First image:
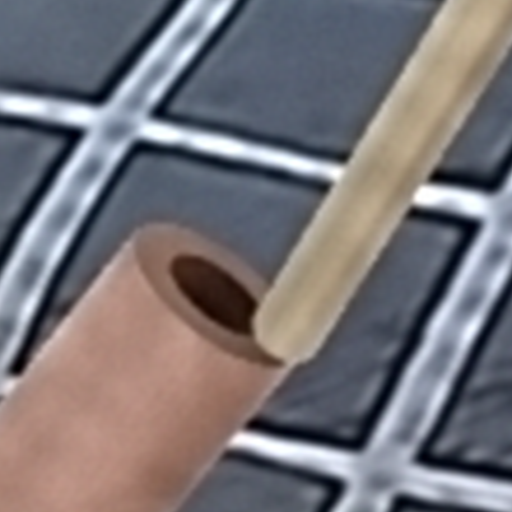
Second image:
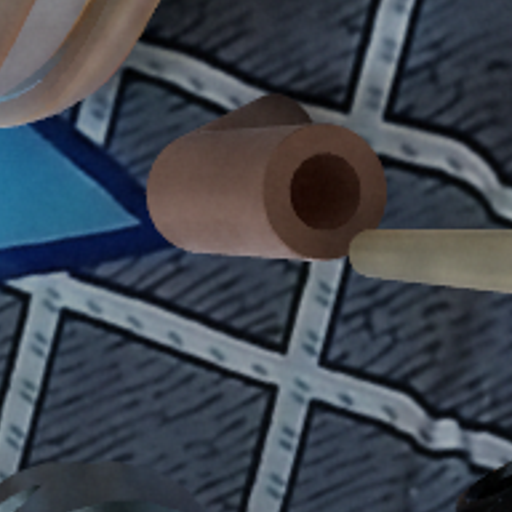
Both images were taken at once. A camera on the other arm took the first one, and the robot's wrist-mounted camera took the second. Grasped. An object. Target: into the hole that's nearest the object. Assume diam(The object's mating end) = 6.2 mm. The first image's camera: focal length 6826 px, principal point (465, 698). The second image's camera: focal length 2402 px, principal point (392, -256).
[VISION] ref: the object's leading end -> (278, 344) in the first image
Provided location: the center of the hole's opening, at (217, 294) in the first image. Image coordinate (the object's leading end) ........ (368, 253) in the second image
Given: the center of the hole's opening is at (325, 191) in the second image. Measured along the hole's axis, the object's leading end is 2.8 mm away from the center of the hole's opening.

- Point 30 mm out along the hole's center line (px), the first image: (429, 31)
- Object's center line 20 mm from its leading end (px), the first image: (397, 154)
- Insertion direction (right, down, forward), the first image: [-0.58, 0.68, 0.44]
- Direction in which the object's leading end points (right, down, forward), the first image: [-0.49, 0.74, 0.46]
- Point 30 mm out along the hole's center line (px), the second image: (423, 191)
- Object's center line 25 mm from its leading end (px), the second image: (429, 256)
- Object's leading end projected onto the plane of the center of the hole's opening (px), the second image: (359, 252)
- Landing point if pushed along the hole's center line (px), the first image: (259, 368)
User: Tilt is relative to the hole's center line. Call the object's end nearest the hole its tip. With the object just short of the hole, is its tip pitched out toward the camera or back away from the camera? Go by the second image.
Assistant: Back away from the camera
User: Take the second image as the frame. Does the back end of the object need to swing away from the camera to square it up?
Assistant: Yes
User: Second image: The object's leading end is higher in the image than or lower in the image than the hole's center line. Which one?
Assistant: Lower
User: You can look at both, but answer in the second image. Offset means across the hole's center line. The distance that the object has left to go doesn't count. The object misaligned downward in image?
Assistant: Yes
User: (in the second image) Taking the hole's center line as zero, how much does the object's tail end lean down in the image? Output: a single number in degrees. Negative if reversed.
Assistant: 0
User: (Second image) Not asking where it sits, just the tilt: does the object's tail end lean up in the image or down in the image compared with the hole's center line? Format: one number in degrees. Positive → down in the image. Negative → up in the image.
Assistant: 0
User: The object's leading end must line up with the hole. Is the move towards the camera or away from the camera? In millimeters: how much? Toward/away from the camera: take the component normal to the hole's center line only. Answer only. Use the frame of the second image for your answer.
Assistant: 4.9 mm towards
